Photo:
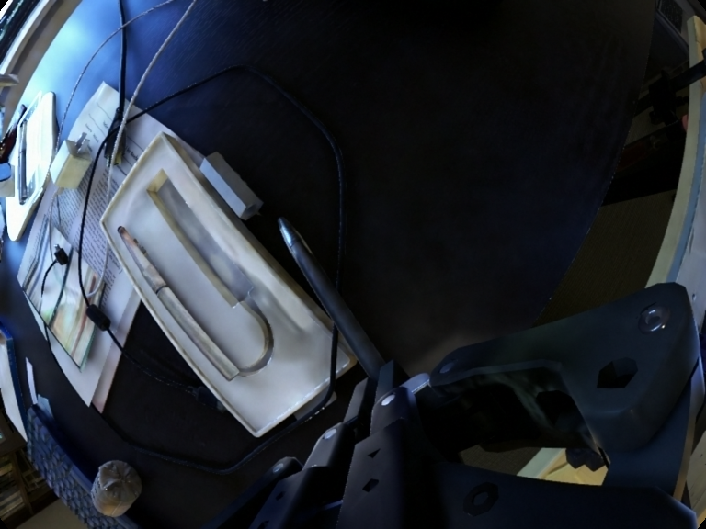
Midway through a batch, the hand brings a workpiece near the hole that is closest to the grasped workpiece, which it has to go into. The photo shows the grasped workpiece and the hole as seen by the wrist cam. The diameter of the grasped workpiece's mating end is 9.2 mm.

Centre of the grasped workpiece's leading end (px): (281, 219)
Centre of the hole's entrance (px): (252, 209)
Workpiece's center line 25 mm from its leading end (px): (301, 252)
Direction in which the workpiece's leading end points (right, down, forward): [-0.53, -0.74, 0.41]
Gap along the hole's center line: 16.0 mm
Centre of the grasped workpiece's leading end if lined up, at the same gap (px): (269, 229)
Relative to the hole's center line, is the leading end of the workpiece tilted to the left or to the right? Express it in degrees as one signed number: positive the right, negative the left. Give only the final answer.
+9
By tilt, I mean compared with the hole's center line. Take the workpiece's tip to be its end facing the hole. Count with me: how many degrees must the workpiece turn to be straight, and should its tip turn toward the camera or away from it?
21 degrees, toward the camera.
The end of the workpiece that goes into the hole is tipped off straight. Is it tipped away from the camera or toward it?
away
